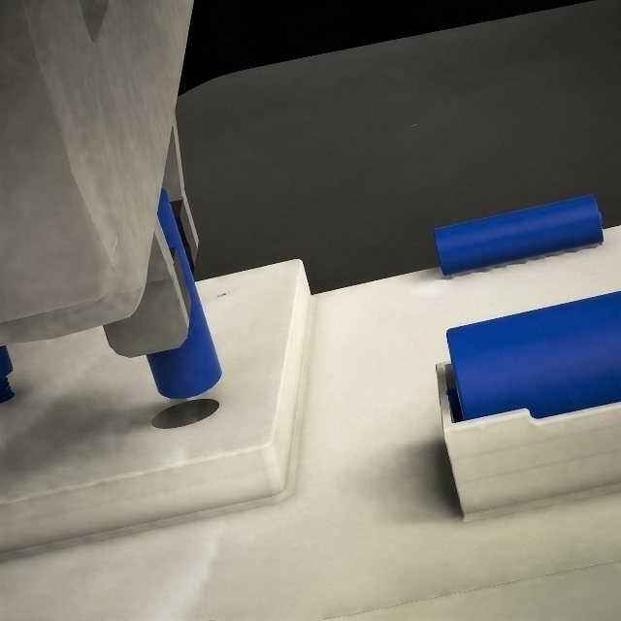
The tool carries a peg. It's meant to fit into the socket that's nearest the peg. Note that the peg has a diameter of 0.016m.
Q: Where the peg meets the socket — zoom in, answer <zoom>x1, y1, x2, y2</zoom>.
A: <zoom>140, 310, 310, 480</zoom>
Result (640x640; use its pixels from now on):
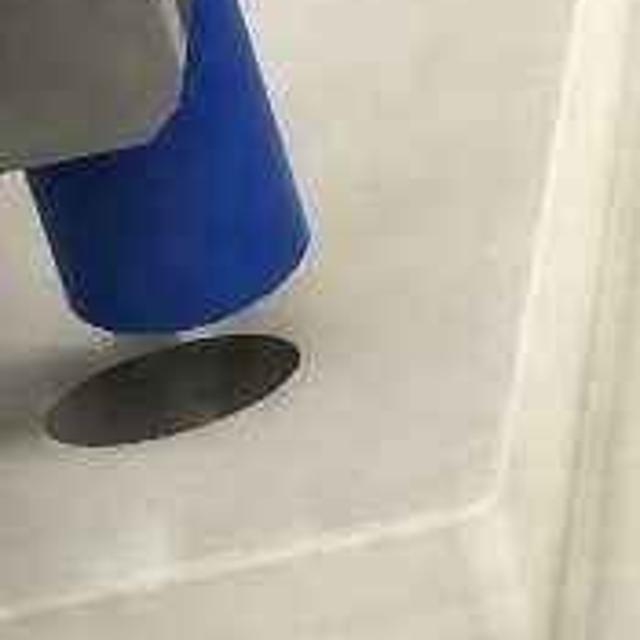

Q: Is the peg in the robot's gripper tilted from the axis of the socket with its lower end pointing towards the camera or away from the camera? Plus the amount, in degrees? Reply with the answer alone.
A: 12° away

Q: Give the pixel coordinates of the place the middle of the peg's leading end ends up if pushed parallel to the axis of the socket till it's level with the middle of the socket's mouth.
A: (221, 375)

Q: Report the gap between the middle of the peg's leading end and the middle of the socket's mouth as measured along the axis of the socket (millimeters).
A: 7.6

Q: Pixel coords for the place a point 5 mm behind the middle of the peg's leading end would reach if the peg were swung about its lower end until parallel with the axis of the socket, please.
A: (169, 196)

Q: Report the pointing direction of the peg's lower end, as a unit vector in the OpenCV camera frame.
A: [0.23, 0.85, 0.48]

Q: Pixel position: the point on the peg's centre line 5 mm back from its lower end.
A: (169, 203)

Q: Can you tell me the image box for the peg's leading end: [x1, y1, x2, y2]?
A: [68, 198, 311, 340]

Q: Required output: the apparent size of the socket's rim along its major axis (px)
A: 263

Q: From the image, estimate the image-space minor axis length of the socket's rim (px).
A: 86

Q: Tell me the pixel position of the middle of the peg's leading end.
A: (190, 268)

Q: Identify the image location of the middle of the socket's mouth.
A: (171, 388)
